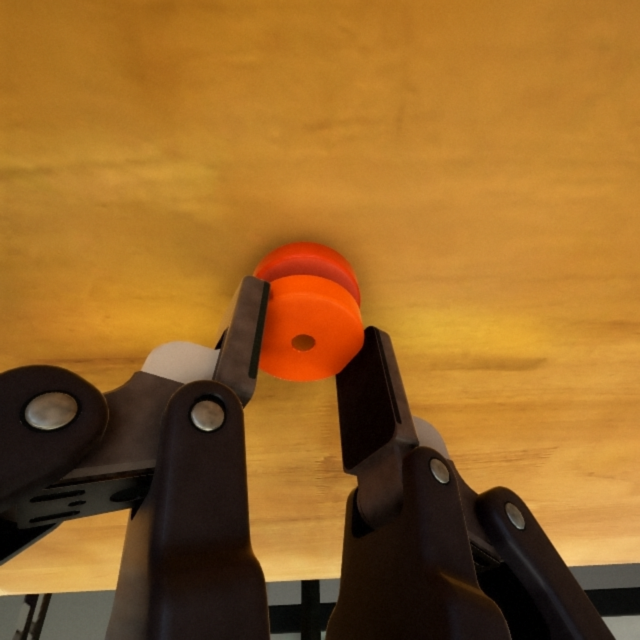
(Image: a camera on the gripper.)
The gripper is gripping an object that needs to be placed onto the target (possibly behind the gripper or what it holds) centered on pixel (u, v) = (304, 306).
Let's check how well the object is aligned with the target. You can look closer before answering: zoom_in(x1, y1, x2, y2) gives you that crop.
zoom_in(200, 220, 390, 410)
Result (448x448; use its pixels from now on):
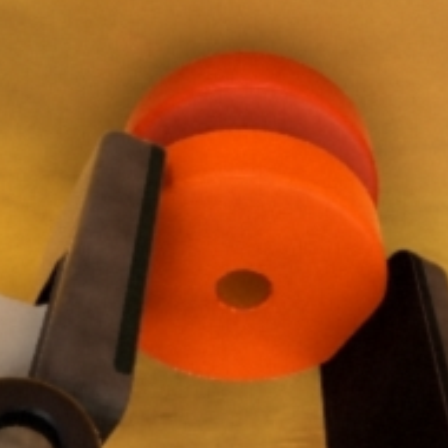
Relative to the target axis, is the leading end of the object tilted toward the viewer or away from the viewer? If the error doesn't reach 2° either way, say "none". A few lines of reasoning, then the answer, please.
Leading end at (243, 241)
10 mm back along its center line: (243, 293)
If it were straight, that would be at (242, 290)
The difference has a component of 3.0 px away from the viewer
At about 5.98 px/mm, that's 3.0 / 5.98 = 0.5 mm
Its tail end leans asin(0.5 / 10) = 3° that way, so its leading end points toward the viewer
Answer: toward
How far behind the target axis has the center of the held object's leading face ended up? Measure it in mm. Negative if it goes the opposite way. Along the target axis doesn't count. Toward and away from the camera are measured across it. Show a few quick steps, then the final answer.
Leading end at (243, 241), target at (247, 203)
Gap along the axis ≈ 4.3 mm
Pushed straight on, it lands at (243, 221)
Its miss has a component of 18.5 px away from the viewer
Scale that way ≈ 5.86 px/mm
Offset = 18.5 / 5.86 = 3.2 mm
Answer: +3.2
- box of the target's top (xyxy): [112, 80, 379, 302]
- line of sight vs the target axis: 35°
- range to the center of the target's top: 10.5 cm
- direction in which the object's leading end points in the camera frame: [-0.03, -0.65, 0.76]
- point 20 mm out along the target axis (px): (246, 302)
